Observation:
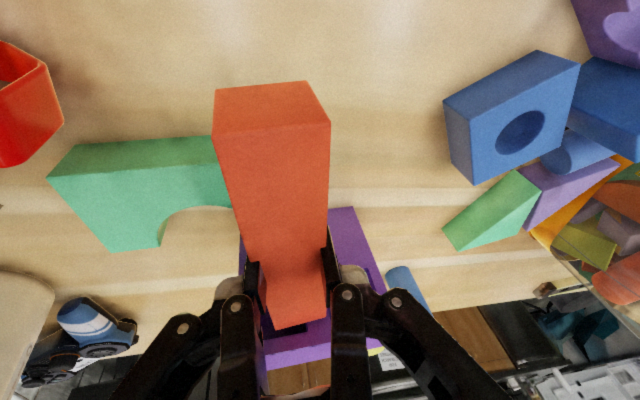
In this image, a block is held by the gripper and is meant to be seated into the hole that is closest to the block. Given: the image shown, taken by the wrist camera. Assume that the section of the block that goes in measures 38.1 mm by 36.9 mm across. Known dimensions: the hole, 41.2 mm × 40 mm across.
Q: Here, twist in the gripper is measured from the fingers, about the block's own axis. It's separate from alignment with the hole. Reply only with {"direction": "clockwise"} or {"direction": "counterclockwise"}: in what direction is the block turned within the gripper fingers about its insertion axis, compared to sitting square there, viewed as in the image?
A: {"direction": "counterclockwise"}

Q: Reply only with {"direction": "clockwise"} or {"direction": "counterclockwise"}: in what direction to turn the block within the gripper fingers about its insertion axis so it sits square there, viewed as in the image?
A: {"direction": "clockwise"}

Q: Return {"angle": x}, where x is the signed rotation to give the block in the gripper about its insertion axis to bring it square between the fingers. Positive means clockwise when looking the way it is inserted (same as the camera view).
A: {"angle": 7}

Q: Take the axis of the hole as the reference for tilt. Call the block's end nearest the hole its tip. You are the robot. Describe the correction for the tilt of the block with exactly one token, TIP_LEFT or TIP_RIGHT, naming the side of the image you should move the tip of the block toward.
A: TIP_LEFT

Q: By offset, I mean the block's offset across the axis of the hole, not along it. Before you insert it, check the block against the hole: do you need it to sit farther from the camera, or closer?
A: Closer

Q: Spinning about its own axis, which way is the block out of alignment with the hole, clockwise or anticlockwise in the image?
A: It's out anticlockwise.

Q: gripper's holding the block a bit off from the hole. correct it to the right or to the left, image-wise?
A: to the left
